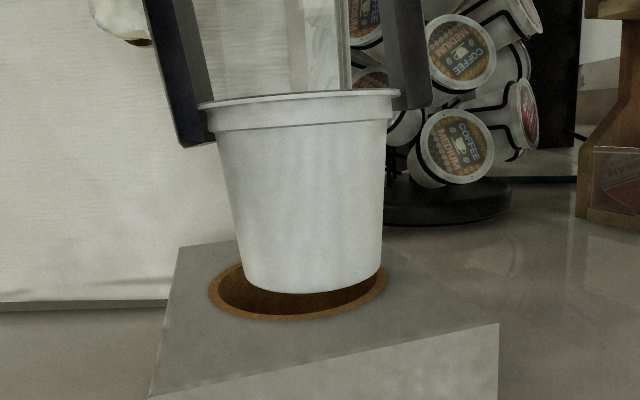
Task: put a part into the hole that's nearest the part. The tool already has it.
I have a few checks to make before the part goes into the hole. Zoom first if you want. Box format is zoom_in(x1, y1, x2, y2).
zoom_in(150, 0, 500, 350)
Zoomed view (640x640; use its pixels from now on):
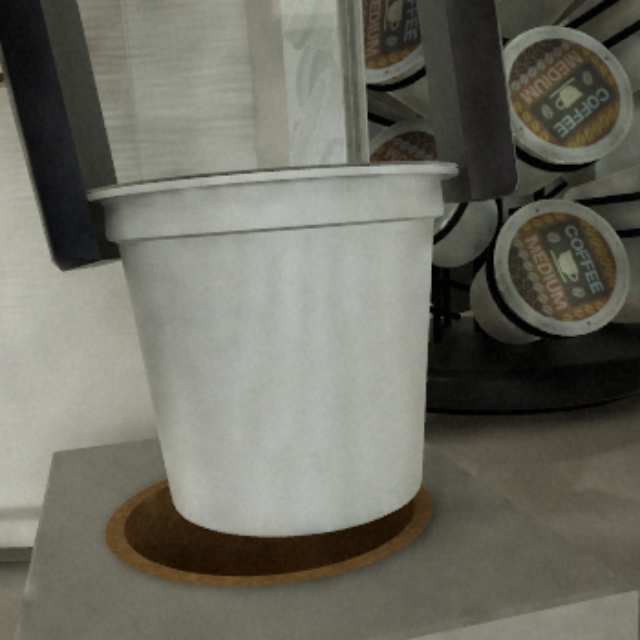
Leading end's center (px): (297, 489)
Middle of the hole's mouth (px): (270, 507)
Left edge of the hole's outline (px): (126, 519)
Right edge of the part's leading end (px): (419, 478)
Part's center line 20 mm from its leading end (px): (287, 357)
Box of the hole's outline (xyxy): [124, 460, 414, 576]
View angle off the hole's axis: 68°
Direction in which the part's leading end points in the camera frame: [0.07, 0.98, 0.18]
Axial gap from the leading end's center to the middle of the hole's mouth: 3 mm
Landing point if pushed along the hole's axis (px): (299, 508)

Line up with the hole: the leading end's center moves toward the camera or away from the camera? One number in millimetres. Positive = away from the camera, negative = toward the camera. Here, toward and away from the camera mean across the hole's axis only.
+1

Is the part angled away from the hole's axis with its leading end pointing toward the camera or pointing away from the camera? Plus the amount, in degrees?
Toward, 1°

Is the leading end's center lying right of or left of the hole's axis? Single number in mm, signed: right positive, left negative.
+4
